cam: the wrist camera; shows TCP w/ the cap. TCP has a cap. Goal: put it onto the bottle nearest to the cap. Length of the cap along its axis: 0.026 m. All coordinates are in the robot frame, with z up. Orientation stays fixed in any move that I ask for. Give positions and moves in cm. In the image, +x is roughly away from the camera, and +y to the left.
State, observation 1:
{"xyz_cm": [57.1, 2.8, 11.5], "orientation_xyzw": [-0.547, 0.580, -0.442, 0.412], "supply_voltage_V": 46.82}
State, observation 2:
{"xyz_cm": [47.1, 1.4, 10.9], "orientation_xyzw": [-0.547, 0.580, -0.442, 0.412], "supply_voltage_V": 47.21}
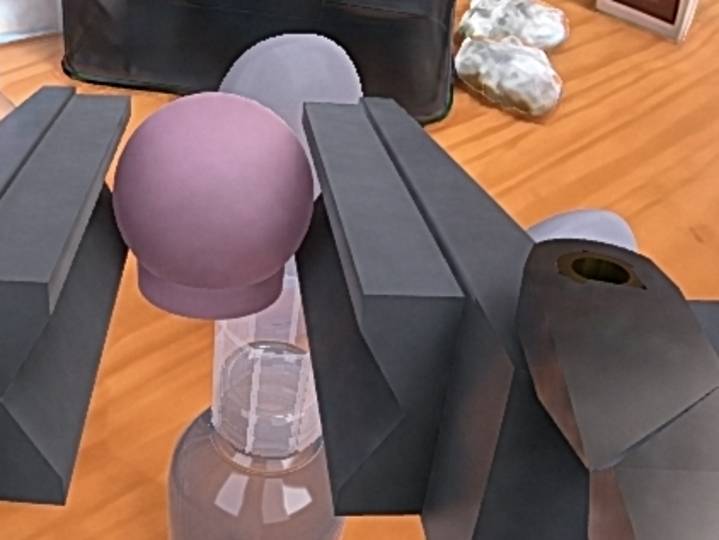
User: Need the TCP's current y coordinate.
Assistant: 1.4
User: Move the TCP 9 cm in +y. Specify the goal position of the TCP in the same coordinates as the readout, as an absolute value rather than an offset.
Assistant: [47.1, 10.4, 10.9]
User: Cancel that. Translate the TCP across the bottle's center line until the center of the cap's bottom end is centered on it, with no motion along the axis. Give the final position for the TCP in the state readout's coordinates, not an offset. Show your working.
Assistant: Now at [47.1, 1.4, 10.9]
Move by [0.0, -1.0, 0.0]
x: 47.1 + 0.0 = 47.1
y: 1.4 - 1.0 = 0.4
z: 10.9 + 0.0 = 10.9
Answer: [47.1, 0.4, 10.9]
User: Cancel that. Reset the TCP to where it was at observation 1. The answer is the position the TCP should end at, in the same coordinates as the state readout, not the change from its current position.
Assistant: [57.1, 2.8, 11.5]
